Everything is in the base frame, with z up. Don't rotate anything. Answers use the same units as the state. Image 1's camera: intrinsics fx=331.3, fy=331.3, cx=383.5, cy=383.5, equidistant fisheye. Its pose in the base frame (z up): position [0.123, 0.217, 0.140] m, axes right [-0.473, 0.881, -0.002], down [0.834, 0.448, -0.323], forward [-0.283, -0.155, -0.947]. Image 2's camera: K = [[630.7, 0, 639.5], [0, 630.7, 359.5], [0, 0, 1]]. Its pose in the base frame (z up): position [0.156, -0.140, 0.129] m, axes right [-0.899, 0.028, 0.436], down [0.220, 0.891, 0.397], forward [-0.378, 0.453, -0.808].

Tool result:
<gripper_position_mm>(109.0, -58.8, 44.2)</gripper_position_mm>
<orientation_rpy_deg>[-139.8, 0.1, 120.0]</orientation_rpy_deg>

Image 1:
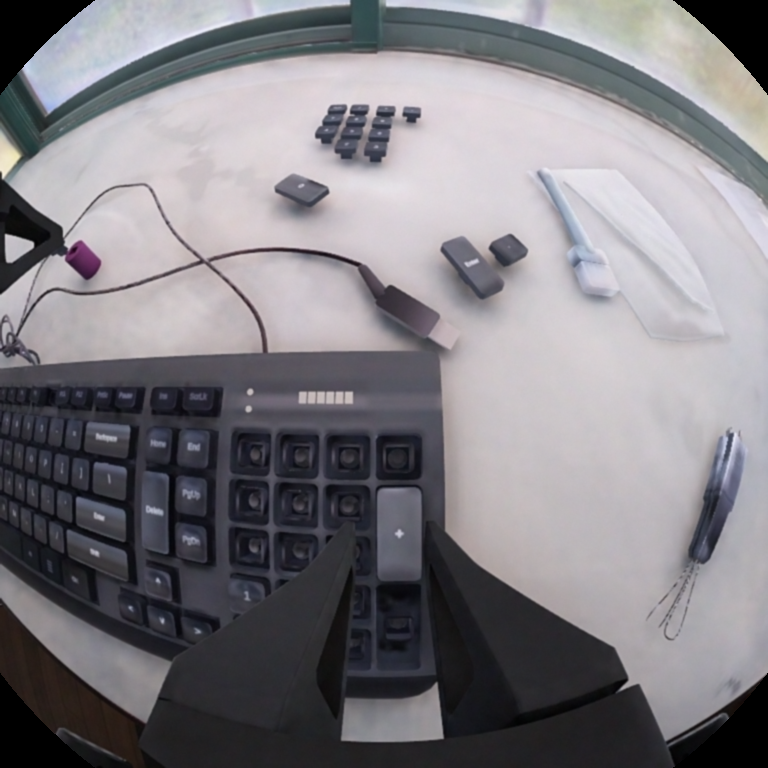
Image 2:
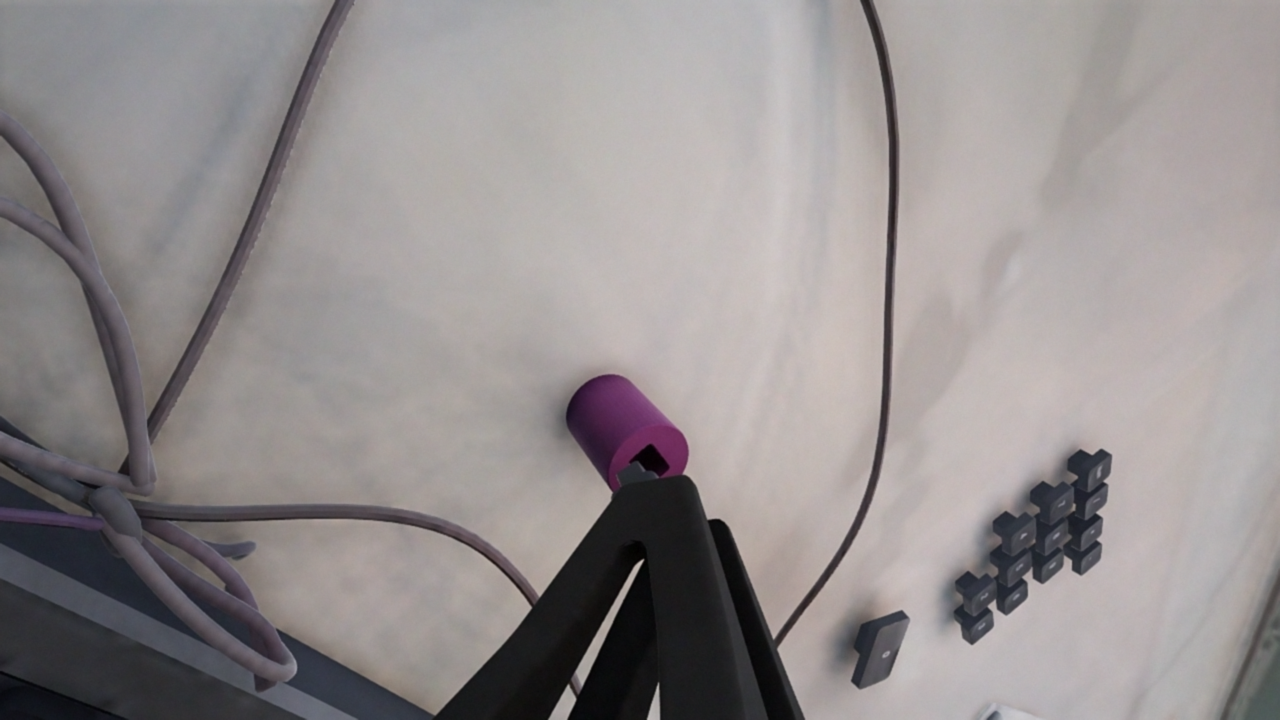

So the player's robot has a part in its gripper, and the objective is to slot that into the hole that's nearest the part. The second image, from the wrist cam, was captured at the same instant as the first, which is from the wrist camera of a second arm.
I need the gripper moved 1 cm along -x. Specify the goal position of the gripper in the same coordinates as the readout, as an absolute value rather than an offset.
(99.0, -58.8, 44.2)

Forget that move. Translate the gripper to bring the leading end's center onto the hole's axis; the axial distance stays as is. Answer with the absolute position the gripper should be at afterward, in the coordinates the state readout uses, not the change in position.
(103.3, -57.1, 44.2)
